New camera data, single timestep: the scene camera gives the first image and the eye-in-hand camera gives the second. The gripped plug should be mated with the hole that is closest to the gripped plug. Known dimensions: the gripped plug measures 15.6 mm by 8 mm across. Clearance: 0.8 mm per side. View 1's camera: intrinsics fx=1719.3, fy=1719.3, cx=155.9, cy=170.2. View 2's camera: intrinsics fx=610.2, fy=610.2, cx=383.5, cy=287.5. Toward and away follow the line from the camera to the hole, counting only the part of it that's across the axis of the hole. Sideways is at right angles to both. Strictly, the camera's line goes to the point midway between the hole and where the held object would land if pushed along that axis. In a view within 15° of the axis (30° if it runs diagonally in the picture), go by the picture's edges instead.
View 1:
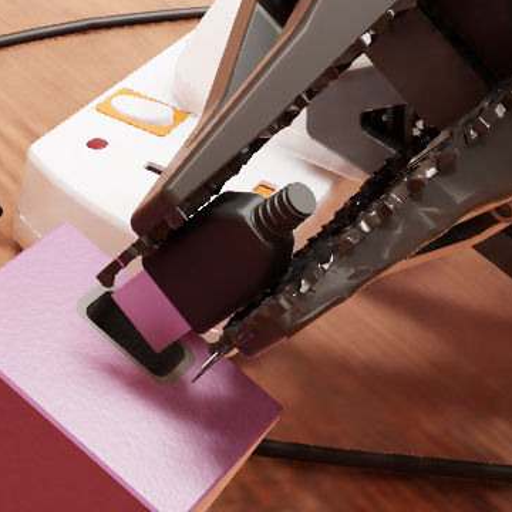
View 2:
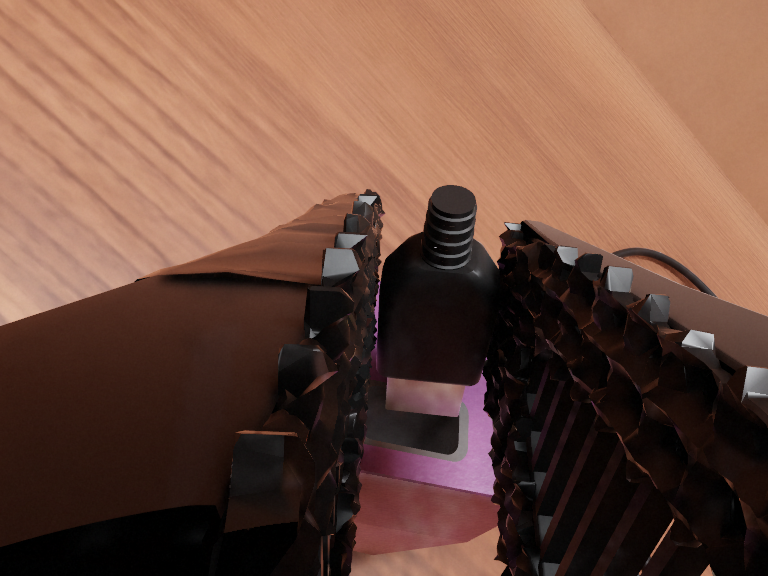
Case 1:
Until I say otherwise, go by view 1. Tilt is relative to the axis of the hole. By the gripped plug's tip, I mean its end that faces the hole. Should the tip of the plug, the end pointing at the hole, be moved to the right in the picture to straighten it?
Yes
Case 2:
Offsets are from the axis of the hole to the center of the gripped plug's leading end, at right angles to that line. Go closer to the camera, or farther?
Farther.
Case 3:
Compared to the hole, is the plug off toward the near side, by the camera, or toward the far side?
Toward the near side, 1.4 mm.
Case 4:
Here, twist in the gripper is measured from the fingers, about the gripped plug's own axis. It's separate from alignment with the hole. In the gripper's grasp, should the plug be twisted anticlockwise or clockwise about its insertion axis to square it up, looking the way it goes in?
Anticlockwise
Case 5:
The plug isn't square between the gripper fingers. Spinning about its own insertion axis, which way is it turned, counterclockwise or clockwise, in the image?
clockwise
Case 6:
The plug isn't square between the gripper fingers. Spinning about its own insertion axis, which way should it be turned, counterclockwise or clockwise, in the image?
counterclockwise
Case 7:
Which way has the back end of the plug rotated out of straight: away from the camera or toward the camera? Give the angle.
Toward the camera, 9°
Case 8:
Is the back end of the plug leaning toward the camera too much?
Yes
